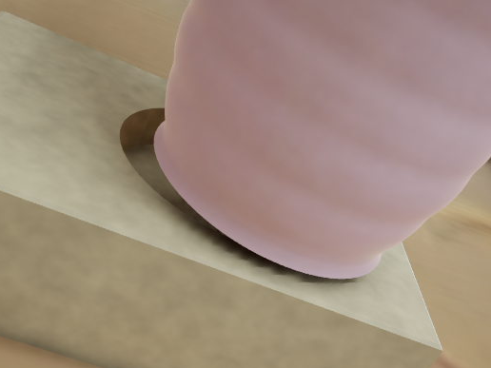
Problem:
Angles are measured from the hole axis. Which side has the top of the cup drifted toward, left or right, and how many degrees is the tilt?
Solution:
Right, 3°
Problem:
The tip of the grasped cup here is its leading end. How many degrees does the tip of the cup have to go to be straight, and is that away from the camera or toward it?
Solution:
2°, toward the camera
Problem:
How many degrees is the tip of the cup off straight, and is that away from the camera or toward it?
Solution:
2°, away from the camera
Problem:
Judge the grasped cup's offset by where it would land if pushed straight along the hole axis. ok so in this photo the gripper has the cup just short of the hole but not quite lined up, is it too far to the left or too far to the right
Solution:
too far to the right
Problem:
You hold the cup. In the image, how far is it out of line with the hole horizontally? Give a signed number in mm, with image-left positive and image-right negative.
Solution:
-7 mm
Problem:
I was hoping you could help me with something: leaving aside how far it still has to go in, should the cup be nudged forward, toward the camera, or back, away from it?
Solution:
back
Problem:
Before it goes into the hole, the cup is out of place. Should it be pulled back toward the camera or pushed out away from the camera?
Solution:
Pushed out
